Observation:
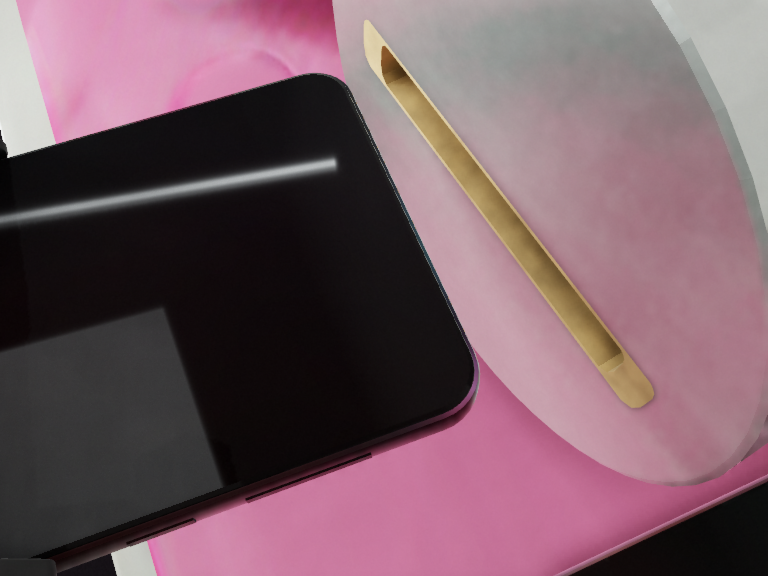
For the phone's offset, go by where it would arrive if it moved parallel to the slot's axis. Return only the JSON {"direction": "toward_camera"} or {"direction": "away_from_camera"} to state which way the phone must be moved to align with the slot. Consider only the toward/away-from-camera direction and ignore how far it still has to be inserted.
{"direction": "away_from_camera"}
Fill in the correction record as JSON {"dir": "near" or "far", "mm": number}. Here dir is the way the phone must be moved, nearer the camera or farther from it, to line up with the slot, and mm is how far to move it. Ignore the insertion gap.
{"dir": "far", "mm": 5.9}
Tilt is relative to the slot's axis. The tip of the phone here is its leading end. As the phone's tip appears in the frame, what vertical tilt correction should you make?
Tip tilted up
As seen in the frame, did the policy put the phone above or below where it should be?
Above
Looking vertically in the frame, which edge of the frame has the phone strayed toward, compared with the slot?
The top edge
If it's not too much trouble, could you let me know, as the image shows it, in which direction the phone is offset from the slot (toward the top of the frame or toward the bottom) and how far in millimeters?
Toward the top of the frame, 3.9 mm
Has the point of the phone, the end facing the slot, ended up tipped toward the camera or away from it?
Toward the camera
